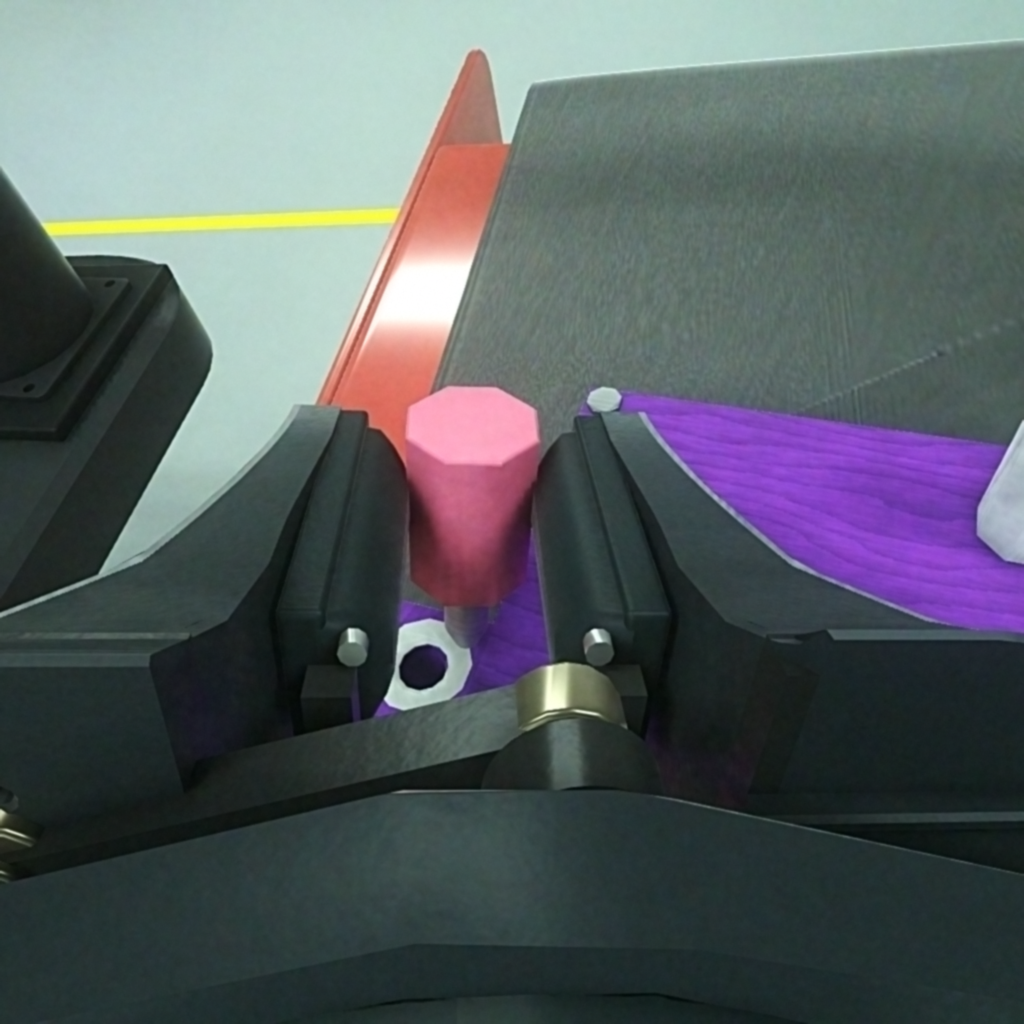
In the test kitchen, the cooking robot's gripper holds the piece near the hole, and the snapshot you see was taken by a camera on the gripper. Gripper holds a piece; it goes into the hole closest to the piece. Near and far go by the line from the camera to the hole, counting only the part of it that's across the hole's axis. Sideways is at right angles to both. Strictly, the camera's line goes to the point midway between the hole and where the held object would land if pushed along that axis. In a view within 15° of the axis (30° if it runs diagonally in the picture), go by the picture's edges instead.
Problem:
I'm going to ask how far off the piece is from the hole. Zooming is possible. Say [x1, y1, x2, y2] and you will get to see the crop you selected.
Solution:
[350, 490, 640, 780]
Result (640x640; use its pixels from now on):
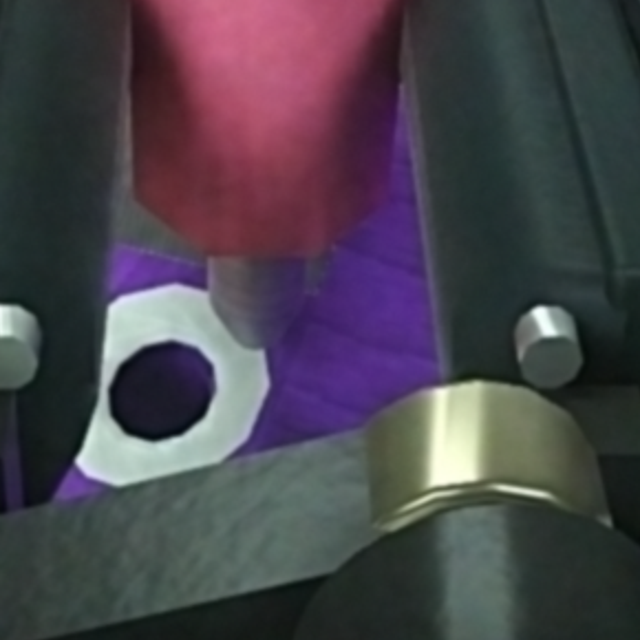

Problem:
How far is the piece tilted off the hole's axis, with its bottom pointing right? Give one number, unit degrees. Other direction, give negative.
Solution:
-16

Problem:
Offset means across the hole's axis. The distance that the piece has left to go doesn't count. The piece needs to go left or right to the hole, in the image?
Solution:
Left

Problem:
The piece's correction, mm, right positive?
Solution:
-9.3 mm

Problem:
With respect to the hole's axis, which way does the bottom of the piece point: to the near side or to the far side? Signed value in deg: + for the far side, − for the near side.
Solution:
-5

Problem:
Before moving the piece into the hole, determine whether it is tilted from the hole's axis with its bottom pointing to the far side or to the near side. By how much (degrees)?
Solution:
near side, 5°
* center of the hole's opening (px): [158, 384]
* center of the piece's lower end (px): [255, 332]
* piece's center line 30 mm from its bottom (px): [264, 72]
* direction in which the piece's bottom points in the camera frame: [-0.06, 0.74, 0.67]
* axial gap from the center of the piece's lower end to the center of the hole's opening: 4.5 mm
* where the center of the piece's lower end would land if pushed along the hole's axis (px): [266, 356]
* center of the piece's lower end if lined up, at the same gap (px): [145, 360]
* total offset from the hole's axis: 9.6 mm
